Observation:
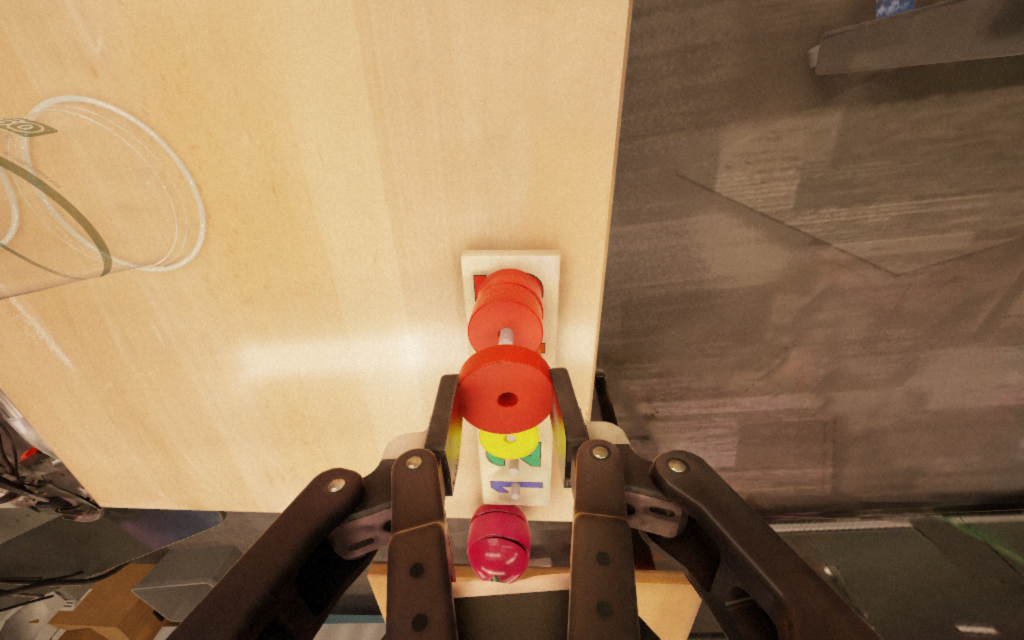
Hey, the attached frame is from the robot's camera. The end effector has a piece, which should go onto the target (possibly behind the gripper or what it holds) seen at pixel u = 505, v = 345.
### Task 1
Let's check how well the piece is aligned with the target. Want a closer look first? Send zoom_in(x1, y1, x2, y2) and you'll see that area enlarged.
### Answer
zoom_in(420, 310, 590, 480)
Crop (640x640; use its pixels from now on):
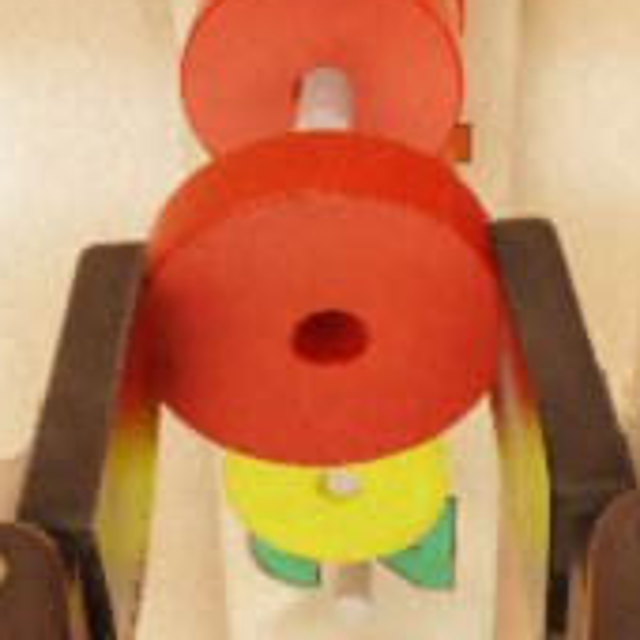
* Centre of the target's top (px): (322,133)
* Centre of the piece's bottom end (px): (321,270)
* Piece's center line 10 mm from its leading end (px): (323,338)
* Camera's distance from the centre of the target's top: 17.8 cm
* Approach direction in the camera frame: [0.05, -0.48, 0.87]
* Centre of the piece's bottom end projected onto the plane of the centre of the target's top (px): (337,116)

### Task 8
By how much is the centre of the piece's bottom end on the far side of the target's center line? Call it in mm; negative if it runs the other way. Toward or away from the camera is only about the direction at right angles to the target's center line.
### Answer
-2.7
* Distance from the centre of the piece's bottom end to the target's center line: 3.2 mm
